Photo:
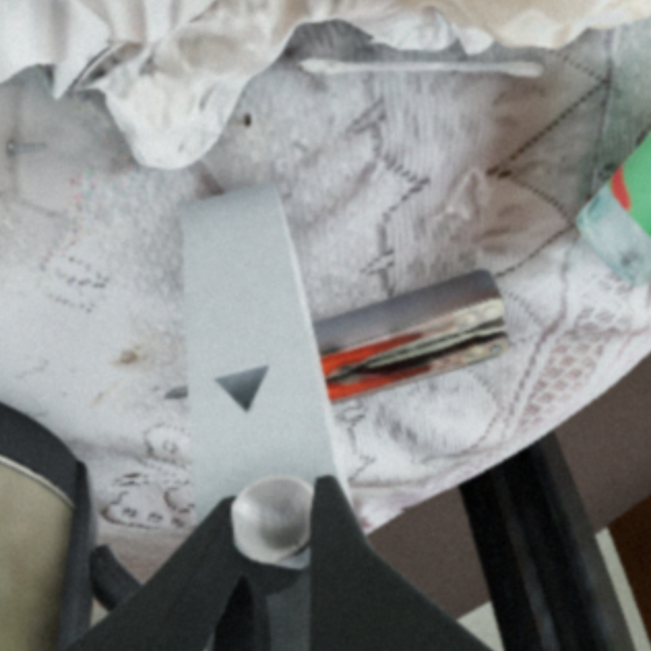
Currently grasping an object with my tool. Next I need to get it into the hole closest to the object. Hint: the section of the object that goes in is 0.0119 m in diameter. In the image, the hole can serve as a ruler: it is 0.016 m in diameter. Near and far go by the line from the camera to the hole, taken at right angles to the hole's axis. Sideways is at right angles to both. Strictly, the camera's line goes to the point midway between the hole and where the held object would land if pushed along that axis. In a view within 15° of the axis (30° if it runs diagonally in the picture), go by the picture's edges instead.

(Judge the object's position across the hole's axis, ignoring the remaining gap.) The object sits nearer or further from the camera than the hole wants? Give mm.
Nearer, 4 mm.
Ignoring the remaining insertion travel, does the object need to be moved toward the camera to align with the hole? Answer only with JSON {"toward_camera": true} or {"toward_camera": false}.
{"toward_camera": false}
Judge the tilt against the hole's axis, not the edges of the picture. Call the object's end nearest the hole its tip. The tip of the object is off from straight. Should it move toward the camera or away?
toward
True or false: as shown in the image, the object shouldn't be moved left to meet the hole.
False
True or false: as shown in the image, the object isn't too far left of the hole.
True
